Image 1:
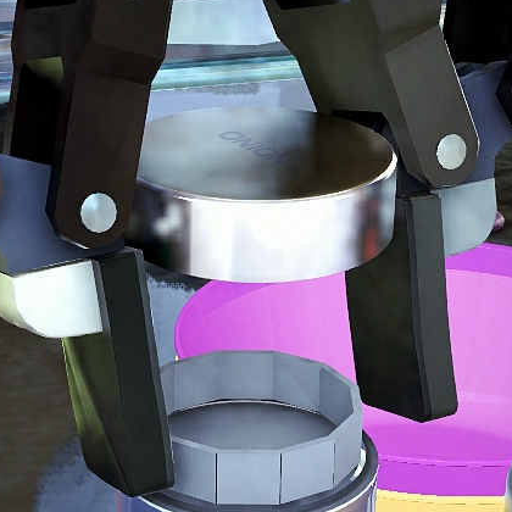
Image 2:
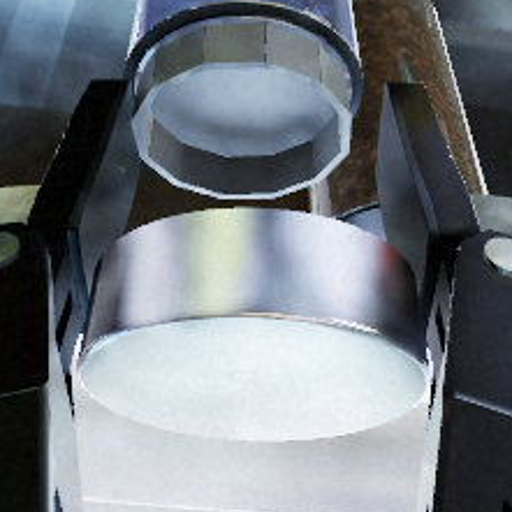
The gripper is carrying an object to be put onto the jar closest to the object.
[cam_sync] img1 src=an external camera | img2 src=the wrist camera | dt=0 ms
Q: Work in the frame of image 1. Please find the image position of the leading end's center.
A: x=253, y=225
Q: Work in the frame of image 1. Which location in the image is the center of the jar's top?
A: x=247, y=398
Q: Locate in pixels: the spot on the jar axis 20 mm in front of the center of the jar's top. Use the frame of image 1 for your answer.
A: x=249, y=284
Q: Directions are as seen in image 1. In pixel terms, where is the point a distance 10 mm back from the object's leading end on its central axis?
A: x=254, y=165
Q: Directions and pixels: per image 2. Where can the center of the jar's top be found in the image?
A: x=241, y=138
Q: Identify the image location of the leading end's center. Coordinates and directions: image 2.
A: x=253, y=291
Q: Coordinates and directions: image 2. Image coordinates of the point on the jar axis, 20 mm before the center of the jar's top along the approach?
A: x=239, y=245
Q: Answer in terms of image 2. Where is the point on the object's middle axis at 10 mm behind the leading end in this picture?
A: x=252, y=368
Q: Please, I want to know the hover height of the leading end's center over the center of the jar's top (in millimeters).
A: 28.5 mm
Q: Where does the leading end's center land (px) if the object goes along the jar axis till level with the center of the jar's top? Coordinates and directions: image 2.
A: x=254, y=127
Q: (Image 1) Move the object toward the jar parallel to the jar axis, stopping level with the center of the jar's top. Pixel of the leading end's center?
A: x=251, y=388
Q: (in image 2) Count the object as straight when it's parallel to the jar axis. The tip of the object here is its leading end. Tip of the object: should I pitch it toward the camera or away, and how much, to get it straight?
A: Away, 2°
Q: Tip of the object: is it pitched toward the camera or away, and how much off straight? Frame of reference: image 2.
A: Toward, 2°
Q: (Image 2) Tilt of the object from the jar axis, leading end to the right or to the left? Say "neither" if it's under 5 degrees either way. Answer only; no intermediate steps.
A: neither
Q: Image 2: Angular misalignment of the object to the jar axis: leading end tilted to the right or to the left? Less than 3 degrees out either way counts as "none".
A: none
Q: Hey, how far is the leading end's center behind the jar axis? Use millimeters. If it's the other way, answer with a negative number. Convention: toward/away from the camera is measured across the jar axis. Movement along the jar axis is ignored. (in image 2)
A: -3.0
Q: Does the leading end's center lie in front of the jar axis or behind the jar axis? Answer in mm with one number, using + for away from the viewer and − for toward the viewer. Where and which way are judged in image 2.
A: -3.0
